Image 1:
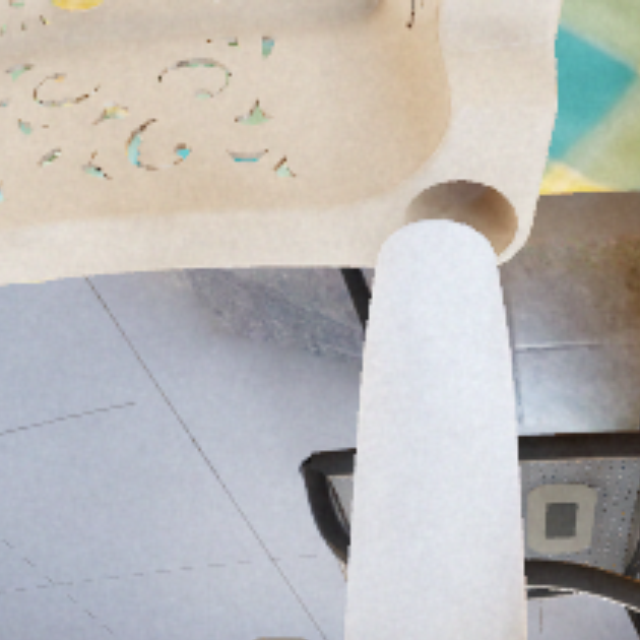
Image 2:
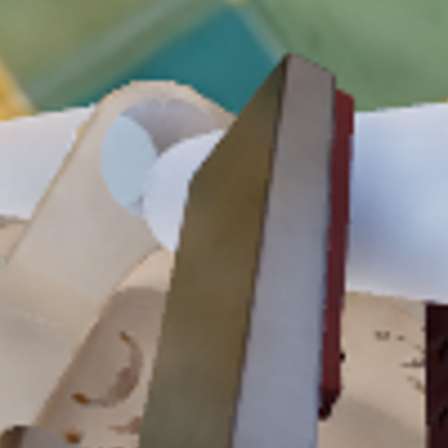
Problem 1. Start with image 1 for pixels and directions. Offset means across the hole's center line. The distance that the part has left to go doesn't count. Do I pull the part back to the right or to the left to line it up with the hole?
right

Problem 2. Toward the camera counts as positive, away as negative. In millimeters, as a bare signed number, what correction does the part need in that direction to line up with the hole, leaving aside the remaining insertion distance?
-4.0
